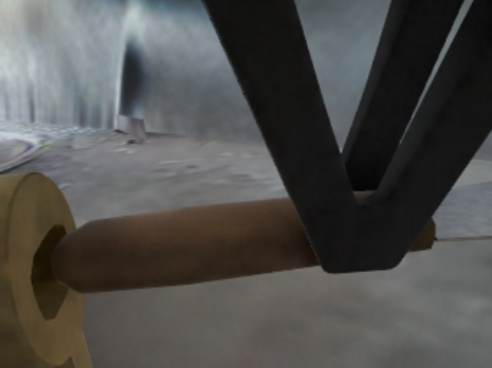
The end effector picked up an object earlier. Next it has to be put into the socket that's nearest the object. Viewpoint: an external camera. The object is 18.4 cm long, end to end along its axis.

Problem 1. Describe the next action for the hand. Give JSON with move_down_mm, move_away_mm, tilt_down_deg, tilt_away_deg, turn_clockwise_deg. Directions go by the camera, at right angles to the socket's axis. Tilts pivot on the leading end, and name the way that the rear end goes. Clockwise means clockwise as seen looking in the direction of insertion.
{"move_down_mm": 2.3, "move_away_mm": -1.6, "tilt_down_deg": 1, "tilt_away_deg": 5, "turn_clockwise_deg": 0}
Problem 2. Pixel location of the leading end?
(63, 258)
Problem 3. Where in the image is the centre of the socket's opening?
(55, 268)
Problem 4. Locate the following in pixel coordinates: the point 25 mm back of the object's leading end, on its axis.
(170, 245)
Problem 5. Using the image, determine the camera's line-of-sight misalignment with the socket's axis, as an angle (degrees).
69.8
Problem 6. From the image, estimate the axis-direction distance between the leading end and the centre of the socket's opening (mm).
1.6
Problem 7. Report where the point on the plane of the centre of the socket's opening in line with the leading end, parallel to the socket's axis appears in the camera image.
(56, 258)
